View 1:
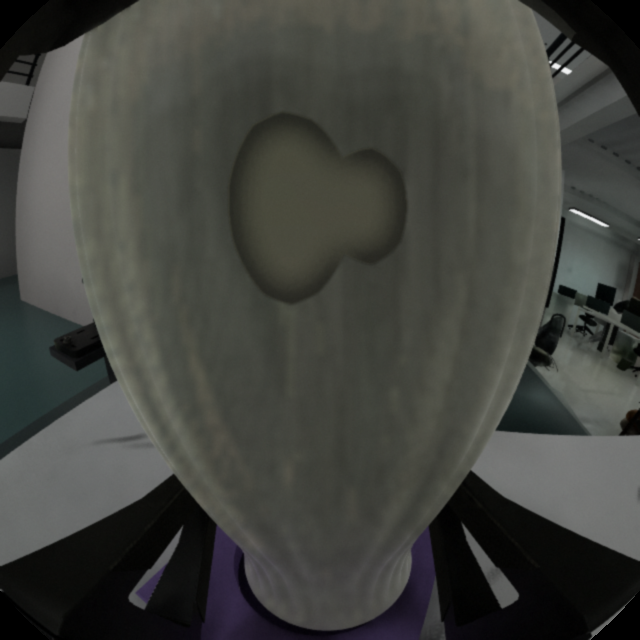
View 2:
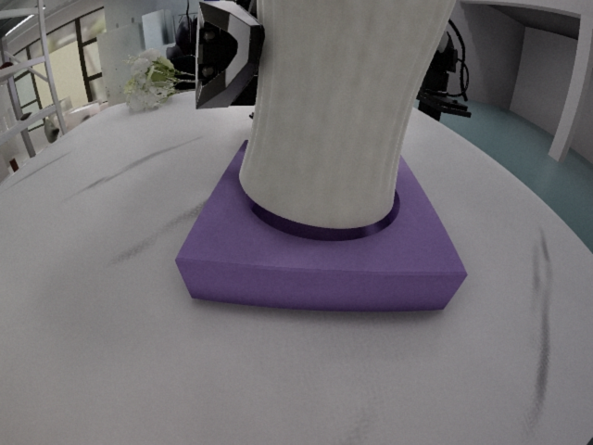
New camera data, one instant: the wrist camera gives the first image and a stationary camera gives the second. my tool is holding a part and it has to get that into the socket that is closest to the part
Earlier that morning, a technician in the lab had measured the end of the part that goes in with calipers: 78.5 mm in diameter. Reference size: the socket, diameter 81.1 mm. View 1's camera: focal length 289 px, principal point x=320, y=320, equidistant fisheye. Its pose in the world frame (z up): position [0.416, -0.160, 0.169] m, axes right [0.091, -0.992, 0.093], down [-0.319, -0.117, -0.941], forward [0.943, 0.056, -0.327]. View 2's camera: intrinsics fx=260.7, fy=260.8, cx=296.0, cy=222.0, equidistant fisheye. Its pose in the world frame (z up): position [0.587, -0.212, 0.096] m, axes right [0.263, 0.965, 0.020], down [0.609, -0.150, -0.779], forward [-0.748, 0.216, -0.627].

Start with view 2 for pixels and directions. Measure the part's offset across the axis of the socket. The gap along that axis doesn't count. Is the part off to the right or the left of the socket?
It's off to the left.

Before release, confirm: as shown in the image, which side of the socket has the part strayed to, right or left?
Left

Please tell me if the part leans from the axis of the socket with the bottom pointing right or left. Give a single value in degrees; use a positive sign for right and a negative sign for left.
-6.4

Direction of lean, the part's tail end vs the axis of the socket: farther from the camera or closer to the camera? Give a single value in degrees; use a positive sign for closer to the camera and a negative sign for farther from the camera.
-3.1

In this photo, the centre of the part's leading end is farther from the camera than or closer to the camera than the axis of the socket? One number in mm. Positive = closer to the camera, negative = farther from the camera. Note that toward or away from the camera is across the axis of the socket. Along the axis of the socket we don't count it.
2.1

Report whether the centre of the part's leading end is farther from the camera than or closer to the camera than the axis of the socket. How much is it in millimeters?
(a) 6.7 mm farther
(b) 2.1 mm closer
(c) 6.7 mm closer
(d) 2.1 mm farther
b
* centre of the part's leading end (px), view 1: x=327, y=556
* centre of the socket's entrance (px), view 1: x=318, y=560
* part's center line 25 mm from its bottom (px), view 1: x=327, y=533
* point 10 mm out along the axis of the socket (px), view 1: x=320, y=553
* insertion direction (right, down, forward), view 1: [-0.09, 0.94, 0.33]
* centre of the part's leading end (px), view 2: x=317, y=181
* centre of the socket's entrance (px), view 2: x=323, y=188
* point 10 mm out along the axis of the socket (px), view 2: x=325, y=171
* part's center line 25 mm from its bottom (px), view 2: x=327, y=134
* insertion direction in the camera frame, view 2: [-0.02, 0.78, 0.63]
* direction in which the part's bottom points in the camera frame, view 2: [-0.14, 0.80, 0.59]
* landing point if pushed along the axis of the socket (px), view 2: x=317, y=189
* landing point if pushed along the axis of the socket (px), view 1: x=326, y=560

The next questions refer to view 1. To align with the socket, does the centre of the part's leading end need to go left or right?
left

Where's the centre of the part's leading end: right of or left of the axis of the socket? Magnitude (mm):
3.7 mm right
